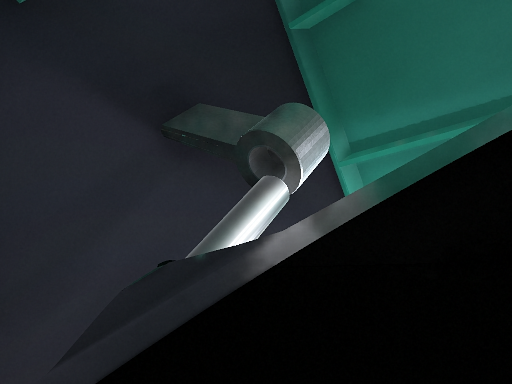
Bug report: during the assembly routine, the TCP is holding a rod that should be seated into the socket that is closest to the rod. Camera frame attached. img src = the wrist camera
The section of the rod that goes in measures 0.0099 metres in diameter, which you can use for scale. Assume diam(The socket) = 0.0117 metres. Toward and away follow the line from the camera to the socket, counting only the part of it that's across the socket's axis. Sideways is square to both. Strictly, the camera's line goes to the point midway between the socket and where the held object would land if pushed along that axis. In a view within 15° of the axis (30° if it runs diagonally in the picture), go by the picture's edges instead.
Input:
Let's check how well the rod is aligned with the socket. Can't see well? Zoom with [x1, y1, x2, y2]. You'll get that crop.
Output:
[190, 90, 350, 250]
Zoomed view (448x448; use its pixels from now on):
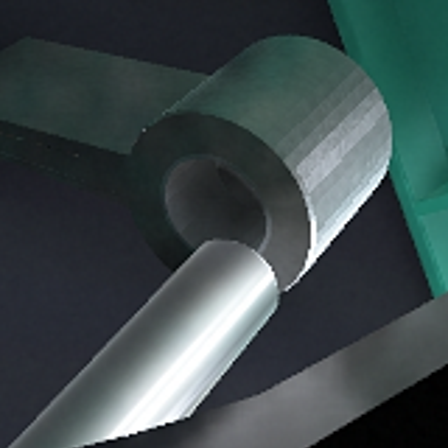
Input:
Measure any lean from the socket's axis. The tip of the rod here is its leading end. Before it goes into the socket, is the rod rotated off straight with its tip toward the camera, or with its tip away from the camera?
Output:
It's rotated with its tip toward the camera.
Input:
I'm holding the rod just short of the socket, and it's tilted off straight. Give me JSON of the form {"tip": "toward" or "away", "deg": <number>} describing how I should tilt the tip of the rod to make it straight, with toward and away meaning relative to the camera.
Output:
{"tip": "away", "deg": 4.8}
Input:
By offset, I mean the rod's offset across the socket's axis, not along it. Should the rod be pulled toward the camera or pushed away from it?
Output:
pulled
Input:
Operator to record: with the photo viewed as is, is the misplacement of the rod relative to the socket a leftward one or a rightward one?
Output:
Rightward
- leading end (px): (240, 275)
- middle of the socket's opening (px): (214, 211)
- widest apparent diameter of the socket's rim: 115 px
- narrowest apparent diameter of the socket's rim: 85 px
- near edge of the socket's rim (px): (245, 178)
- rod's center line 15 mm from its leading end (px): (160, 365)
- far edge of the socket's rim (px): (186, 241)
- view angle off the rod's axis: 48.7°
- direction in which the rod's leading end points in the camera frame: [0.53, -0.57, 0.63]
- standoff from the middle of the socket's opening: 1.3 mm
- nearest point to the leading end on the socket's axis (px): (208, 217)
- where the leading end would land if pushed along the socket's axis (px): (245, 268)
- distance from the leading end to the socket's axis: 6.9 mm
